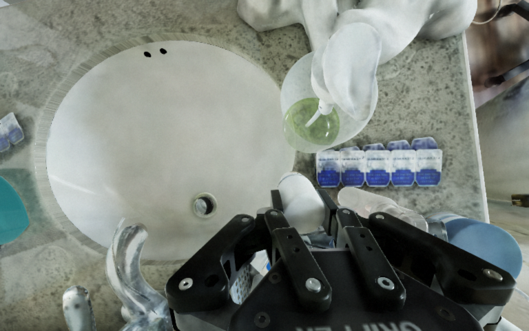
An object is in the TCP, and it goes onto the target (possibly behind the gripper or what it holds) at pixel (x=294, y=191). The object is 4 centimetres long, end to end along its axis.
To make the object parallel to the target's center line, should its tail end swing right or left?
left
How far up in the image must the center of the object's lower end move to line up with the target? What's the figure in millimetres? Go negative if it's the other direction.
-0.1
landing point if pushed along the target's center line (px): (294, 191)
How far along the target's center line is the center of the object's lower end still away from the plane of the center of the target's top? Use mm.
Can't tell exactly from nearly end-on: about 0 to 8 mm. A look from the side would settle it.
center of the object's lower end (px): (294, 192)
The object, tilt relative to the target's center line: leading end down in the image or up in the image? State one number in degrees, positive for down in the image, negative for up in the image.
-17
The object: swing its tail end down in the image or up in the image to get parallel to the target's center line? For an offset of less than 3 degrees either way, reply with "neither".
up
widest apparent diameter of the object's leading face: 37 px
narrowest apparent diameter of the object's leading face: 33 px
